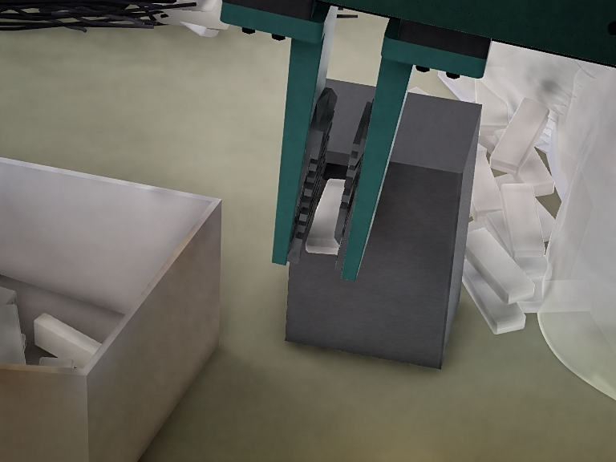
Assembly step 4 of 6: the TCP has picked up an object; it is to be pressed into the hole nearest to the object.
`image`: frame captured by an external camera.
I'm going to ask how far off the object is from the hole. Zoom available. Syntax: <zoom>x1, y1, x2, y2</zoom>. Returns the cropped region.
<zoom>290, 130, 440, 280</zoom>
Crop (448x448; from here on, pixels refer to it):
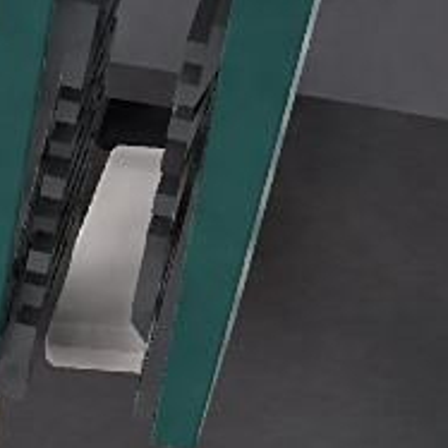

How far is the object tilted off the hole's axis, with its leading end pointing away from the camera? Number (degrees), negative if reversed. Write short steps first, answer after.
Leading end at (166, 168)
30 mm back along its center line: (102, 336)
If it were straight, that would be at (102, 357)
The difference has a component of 19.1 px towards the camera
At about 7.97 px/mm, that's 19.1 / 7.97 = 2.4 mm
Its tail end leans asin(2.4 / 30) = 5° that way, so its leading end points away from the camera
=> 5

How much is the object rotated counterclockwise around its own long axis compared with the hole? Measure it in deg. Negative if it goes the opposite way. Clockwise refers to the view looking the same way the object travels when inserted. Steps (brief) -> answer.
Across its leading end, its midline runs from (113, 165) to (218, 172)
Matched to the hole, that would run from (114, 159) to (218, 178)
So it's rolled about 7° counterclockwise
=> 7

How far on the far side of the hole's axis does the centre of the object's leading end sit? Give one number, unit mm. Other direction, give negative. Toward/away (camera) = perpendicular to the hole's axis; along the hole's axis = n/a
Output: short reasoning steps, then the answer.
Leading end at (166, 168), hole at (153, 131)
Gap along the axis ≈ 1.3 mm
Pushed straight in, it lands at (168, 160)
Its miss has a component of 22.5 px away from the camera
Scale that way ≈ 7.9 px/mm
Offset = 22.5 / 7.9 = 2.8 mm
=> 2.8

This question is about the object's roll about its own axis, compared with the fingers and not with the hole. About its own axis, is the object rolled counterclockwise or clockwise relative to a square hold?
counterclockwise

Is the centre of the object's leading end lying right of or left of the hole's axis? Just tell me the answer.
right

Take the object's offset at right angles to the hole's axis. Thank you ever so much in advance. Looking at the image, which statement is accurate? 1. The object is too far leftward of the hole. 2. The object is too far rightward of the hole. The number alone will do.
2

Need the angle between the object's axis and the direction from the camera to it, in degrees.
35
